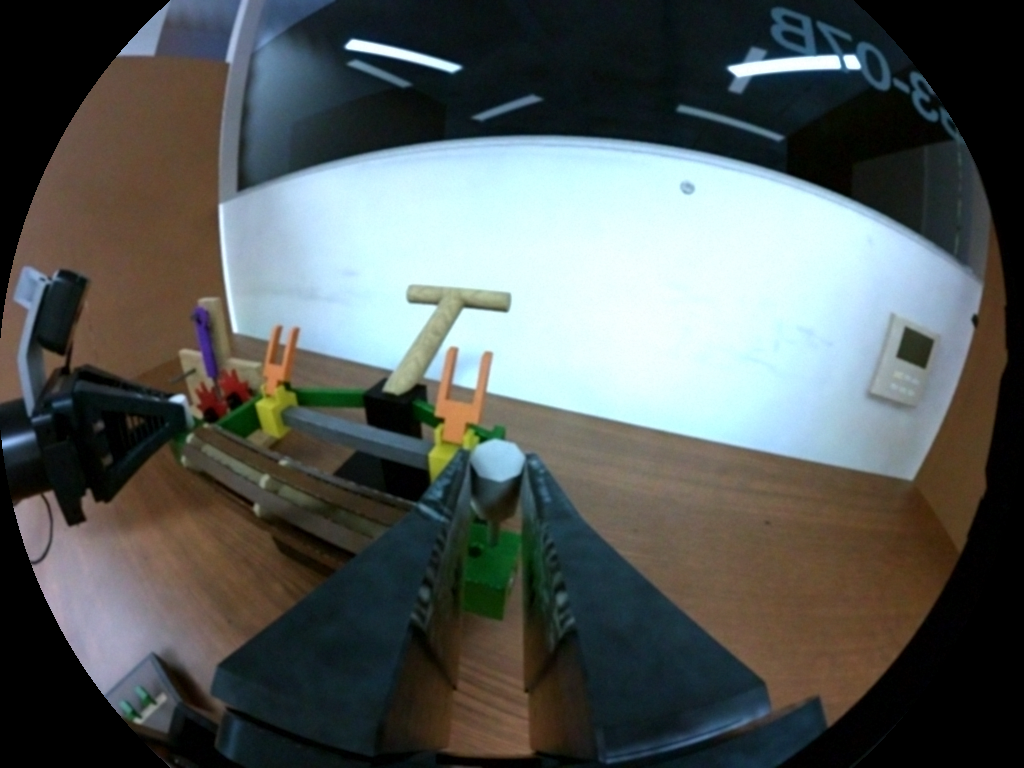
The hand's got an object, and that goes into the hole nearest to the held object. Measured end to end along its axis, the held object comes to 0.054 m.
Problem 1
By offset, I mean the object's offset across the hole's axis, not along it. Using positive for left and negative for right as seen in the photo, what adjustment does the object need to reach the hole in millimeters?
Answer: +6.9 mm
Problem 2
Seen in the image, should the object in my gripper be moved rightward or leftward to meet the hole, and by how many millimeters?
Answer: Leftward, 6.9 mm
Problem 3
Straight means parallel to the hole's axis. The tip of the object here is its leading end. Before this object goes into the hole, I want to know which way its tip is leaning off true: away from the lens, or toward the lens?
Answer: Away from the lens
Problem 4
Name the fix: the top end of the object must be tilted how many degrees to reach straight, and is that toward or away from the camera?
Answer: 12 degrees away from the camera
